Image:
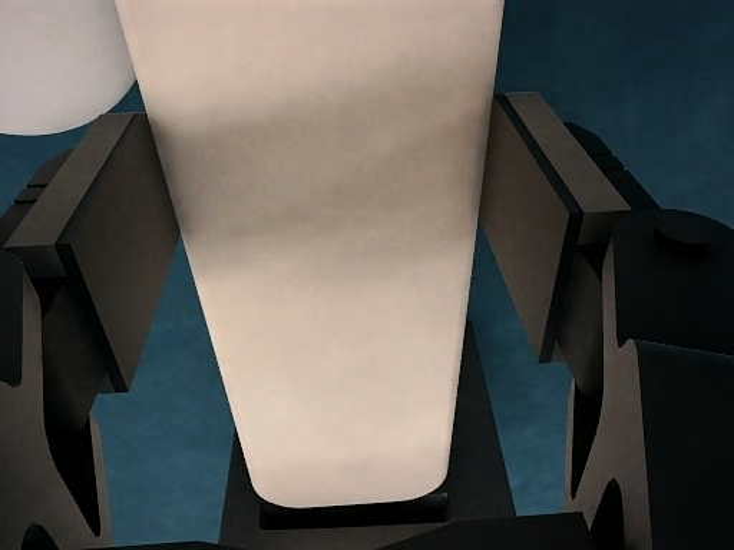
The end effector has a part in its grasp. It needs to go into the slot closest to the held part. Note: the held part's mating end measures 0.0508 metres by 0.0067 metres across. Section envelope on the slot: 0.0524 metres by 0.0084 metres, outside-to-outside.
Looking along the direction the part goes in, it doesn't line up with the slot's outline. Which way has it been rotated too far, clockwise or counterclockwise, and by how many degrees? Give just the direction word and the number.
counterclockwise 1.7

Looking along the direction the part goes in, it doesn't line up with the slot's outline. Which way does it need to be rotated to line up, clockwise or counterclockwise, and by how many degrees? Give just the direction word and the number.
clockwise 1.7

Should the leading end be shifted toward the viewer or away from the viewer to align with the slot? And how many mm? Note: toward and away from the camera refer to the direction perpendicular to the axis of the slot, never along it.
3.2 mm toward

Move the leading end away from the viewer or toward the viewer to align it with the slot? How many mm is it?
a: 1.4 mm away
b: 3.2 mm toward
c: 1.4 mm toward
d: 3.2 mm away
b

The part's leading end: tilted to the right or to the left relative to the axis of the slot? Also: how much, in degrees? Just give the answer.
0.4 degrees left

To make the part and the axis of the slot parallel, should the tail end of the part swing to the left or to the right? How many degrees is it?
0.4 degrees left

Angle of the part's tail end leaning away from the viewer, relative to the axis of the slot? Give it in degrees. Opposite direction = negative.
0.6

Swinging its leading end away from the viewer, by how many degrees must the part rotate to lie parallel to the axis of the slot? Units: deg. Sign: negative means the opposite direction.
0.6

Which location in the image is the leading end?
(352, 495)

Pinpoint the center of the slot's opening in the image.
(355, 512)

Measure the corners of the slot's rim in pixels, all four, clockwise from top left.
(260, 502), (448, 493), (453, 522), (257, 532)

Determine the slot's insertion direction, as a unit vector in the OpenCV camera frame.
[0.03, 0.74, 0.67]

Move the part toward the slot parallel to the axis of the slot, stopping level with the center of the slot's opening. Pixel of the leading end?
(352, 501)
